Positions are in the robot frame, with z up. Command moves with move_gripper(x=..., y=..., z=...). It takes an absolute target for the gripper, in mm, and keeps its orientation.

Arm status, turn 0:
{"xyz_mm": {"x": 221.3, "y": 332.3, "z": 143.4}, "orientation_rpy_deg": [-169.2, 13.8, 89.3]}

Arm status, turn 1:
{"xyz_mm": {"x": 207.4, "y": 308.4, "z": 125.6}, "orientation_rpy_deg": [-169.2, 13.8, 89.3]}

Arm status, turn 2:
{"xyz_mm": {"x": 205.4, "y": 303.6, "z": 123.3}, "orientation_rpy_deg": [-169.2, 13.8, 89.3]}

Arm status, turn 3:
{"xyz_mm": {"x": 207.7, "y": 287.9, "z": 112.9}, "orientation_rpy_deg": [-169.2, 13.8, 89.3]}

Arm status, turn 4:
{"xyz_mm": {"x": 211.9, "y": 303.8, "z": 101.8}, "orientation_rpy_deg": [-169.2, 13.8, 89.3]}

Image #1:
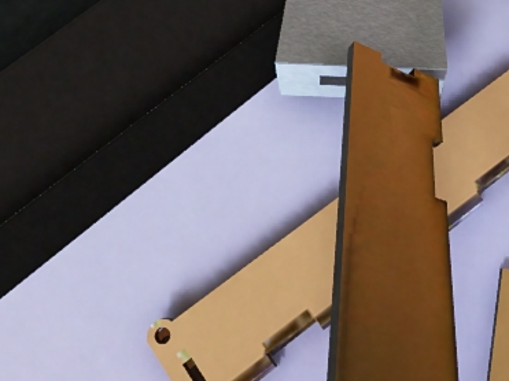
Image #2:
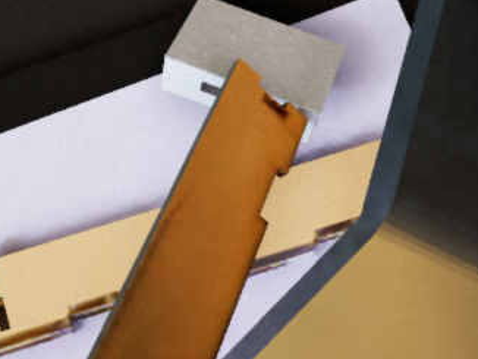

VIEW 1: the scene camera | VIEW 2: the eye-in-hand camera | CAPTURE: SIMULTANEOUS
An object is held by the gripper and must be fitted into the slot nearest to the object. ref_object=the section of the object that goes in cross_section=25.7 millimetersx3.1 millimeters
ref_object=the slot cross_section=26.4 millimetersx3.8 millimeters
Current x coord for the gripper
211.9
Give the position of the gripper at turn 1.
{"x": 207.4, "y": 308.4, "z": 125.6}
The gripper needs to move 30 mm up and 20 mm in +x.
move_gripper(x=231.9, y=303.8, z=131.8)
